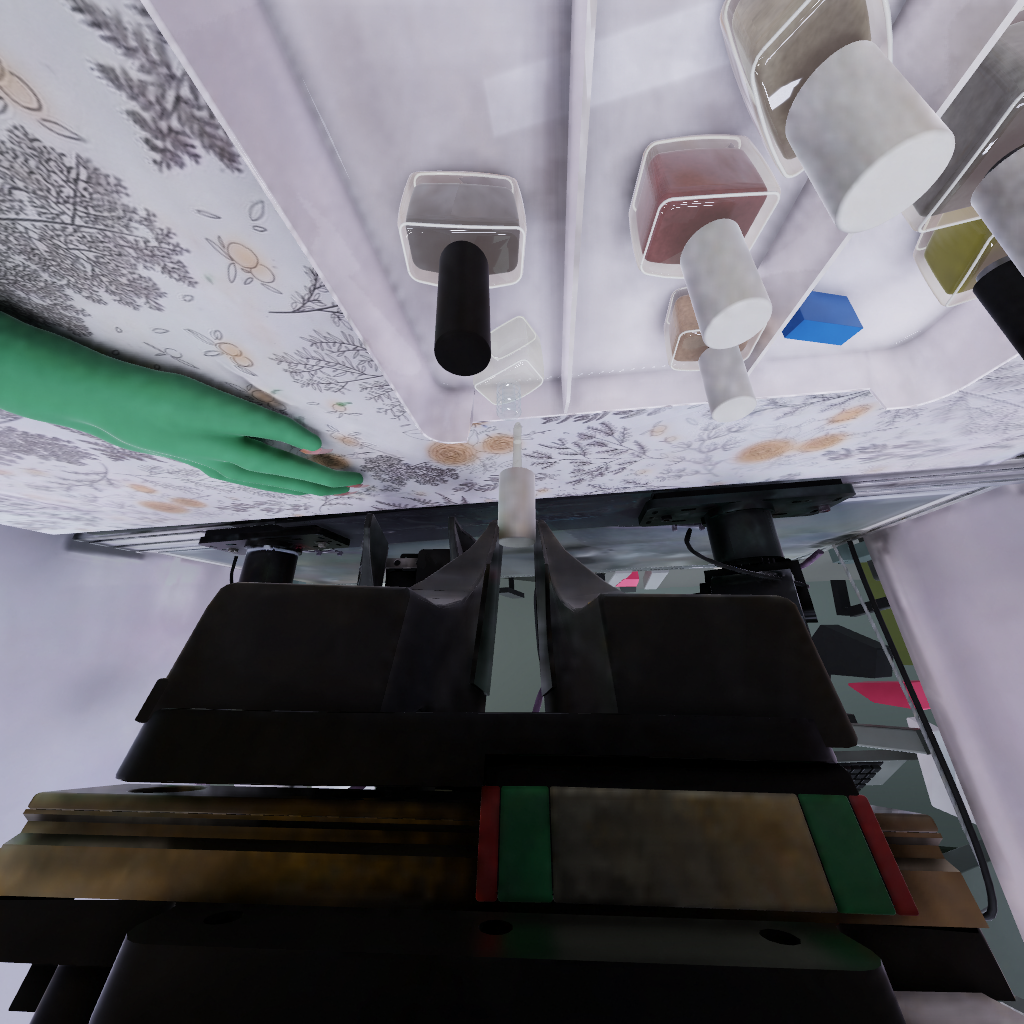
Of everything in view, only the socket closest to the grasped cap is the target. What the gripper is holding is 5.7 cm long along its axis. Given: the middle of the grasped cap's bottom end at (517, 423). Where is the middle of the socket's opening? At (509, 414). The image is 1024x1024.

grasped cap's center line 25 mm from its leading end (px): (517, 471)
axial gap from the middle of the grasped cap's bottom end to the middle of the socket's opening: 3 mm
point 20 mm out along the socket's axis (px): (509, 452)
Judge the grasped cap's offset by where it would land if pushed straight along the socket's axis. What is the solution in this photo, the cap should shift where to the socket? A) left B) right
A
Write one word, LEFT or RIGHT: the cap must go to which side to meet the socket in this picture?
LEFT
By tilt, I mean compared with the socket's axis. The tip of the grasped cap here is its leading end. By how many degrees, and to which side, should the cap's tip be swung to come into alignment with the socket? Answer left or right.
2 degrees, left
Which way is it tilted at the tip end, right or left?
right
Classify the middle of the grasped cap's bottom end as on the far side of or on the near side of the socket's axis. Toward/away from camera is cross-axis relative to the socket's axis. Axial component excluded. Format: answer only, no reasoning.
far side
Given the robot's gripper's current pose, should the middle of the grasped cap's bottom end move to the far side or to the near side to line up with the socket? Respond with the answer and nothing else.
near side
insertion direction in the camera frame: [-0.01, -0.93, 0.35]
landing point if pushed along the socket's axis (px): (517, 418)
